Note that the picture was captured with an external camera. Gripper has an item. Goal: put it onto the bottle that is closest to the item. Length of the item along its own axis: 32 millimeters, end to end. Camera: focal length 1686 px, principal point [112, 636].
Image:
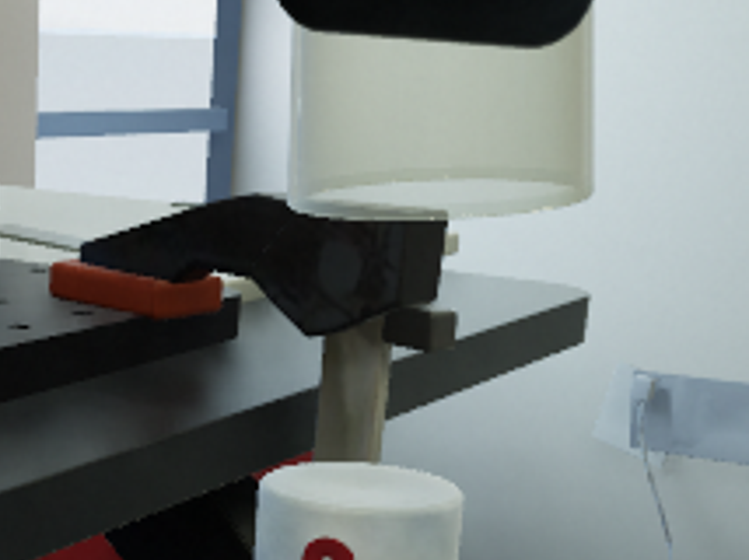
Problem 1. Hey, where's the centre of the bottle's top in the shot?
[361, 483]
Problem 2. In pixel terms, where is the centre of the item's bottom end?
[437, 198]
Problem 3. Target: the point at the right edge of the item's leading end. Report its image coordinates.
[593, 192]
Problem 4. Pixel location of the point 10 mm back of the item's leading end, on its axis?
[439, 69]
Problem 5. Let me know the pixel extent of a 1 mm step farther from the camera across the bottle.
2.9
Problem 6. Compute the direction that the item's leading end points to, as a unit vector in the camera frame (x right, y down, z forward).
[0.06, 0.93, 0.37]
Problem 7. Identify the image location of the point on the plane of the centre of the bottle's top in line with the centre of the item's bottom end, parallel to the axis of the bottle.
[409, 477]
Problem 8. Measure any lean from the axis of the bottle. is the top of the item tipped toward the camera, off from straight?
yes
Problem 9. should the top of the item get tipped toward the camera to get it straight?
no
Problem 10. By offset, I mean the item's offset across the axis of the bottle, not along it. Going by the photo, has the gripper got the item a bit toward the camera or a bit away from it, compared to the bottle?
A bit away from the camera, 3.2 mm.
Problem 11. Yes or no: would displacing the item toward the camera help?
Yes
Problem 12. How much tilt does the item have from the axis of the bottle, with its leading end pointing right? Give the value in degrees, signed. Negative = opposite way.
5.2
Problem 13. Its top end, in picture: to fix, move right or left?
right
